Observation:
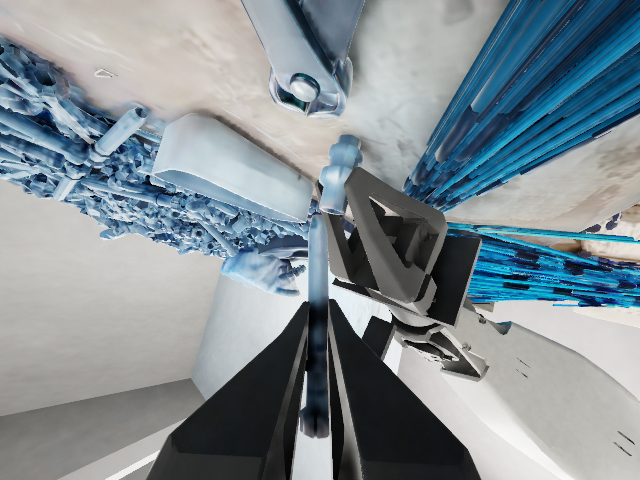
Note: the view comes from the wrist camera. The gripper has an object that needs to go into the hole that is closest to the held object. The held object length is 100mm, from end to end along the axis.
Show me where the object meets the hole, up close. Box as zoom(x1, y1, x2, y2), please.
zoom(270, 160, 380, 270)
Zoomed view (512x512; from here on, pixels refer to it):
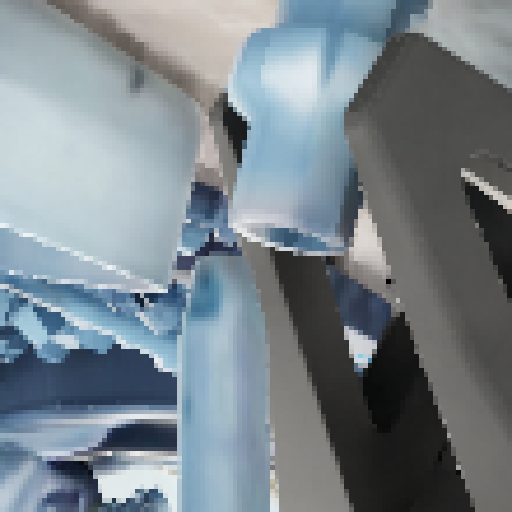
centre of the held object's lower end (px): (222, 264)
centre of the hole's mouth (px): (288, 237)
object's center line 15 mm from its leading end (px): (223, 384)
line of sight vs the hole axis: 77.7°
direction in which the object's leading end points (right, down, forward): [-0.01, -0.96, 0.27]
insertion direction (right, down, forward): [0.23, -0.97, 0.08]
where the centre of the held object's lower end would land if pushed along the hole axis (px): (231, 224)
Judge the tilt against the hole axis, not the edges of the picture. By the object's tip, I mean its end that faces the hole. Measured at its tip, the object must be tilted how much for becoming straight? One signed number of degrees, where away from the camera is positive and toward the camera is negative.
-12.0°
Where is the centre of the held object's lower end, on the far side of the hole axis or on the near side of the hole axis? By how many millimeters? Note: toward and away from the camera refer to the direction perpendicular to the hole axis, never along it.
Unclear from this view: probably between 9 mm to the near side and 2 mm to the far side. A closer look or another angle would help.
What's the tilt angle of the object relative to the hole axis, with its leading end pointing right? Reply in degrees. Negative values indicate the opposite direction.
-13.5
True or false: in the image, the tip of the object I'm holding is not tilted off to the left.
False
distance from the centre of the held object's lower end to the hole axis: 7 mm
